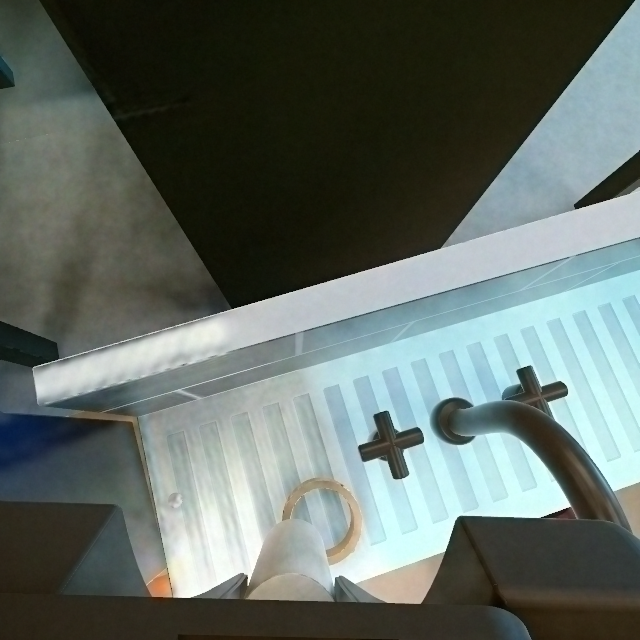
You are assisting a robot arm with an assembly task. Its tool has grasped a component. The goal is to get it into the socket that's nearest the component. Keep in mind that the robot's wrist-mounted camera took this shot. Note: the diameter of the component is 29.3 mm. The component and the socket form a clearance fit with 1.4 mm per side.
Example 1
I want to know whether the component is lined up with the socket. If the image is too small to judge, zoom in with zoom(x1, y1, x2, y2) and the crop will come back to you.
zoom(180, 430, 390, 640)
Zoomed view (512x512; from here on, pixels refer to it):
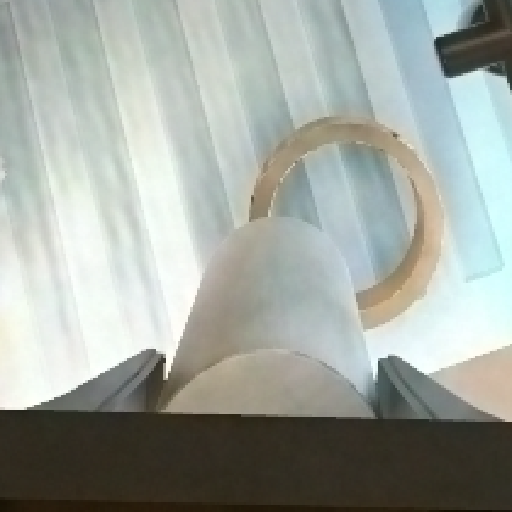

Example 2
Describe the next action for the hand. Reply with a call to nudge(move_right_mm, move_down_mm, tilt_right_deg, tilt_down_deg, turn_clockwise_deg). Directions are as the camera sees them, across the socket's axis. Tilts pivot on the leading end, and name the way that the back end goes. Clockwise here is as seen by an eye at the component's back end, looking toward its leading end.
nudge(14.5, -10.1, 1, 1, 0)

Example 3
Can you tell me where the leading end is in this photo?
(276, 298)

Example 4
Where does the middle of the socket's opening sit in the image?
(347, 225)

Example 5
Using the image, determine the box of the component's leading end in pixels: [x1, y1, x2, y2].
[199, 215, 352, 385]

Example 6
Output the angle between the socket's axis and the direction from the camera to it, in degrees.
11°

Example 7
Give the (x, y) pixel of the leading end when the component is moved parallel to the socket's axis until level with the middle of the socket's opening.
(276, 280)

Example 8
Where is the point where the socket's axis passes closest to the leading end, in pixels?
(351, 240)
